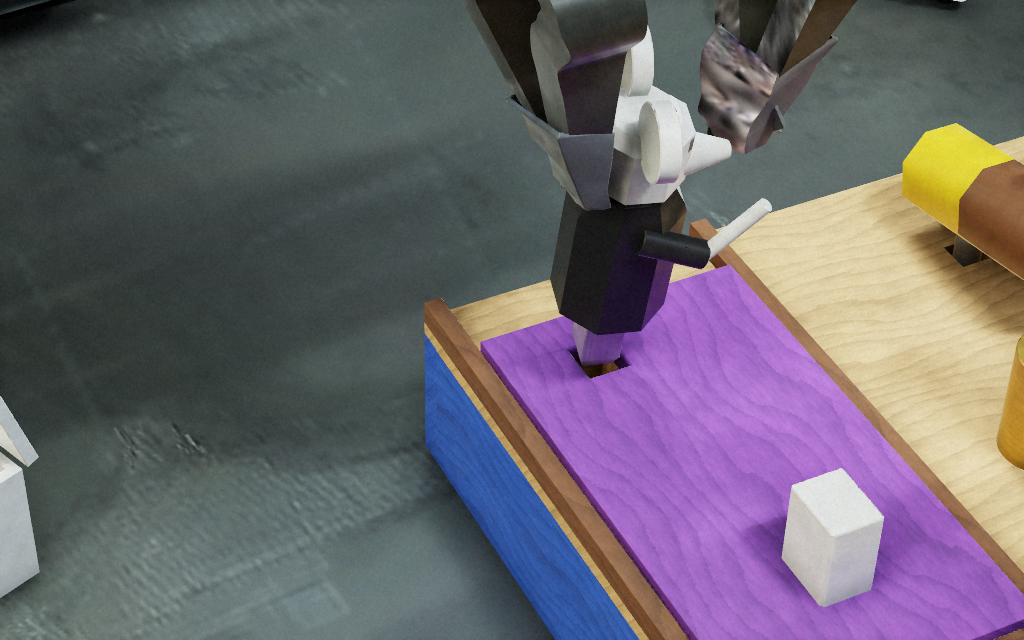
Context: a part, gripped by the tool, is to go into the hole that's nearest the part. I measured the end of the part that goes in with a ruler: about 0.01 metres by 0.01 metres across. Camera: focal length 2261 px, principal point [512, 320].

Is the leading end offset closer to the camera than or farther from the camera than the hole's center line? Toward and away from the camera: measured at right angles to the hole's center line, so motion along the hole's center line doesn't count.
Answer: Closer
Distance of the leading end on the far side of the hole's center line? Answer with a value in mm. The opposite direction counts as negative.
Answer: -1
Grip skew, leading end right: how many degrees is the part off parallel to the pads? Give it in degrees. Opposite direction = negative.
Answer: 0
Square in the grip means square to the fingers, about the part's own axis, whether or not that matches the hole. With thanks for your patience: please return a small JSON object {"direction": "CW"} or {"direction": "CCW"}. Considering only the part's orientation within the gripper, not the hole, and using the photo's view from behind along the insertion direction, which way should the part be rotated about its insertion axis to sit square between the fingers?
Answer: {"direction": "CCW"}
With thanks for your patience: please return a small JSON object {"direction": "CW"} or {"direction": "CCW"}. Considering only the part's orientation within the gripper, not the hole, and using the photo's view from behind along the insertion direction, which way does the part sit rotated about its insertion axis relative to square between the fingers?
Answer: {"direction": "CW"}
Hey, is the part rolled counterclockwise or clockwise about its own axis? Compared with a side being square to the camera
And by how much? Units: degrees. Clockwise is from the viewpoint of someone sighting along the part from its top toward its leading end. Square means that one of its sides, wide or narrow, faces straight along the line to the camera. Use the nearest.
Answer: Counterclockwise, 22°
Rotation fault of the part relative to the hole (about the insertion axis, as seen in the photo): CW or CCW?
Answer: CW
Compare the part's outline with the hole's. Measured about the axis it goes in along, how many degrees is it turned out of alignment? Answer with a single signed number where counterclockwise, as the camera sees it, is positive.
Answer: -14 degrees
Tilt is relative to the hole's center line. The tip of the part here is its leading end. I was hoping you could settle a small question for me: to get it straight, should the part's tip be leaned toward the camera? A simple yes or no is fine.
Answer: Yes
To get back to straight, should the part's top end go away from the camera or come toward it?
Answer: Away
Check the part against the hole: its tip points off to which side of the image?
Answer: Left
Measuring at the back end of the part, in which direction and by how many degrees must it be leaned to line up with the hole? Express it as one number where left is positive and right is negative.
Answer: +6°
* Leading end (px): [593, 354]
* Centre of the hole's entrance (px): [598, 356]
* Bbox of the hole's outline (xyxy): [567, 336, 630, 377]
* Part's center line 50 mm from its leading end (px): [622, 220]
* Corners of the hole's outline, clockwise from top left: [567, 349], [608, 336], [630, 363], [589, 377]
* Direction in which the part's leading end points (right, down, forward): [-0.11, 0.63, 0.77]
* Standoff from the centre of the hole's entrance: 2 mm
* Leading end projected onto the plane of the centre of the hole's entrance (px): [593, 358]
